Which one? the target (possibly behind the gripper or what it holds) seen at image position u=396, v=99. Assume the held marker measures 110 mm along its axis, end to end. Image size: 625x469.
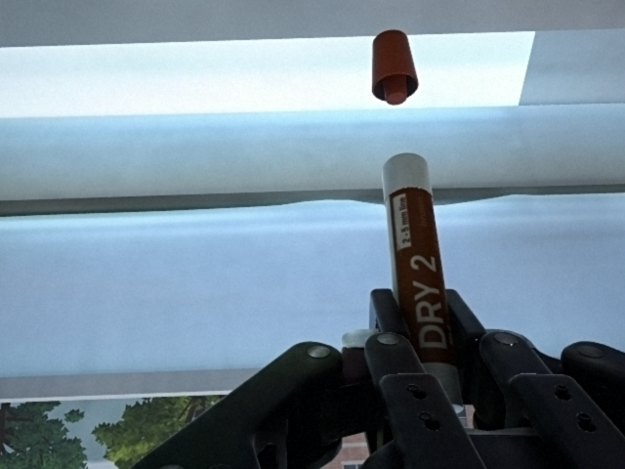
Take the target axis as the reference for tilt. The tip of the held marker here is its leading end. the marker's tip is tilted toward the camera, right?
no
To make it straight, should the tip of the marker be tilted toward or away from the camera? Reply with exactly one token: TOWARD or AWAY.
TOWARD
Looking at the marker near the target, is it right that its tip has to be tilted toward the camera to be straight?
Yes
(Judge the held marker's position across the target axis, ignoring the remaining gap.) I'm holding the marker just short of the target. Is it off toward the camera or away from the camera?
It's off away from the camera.
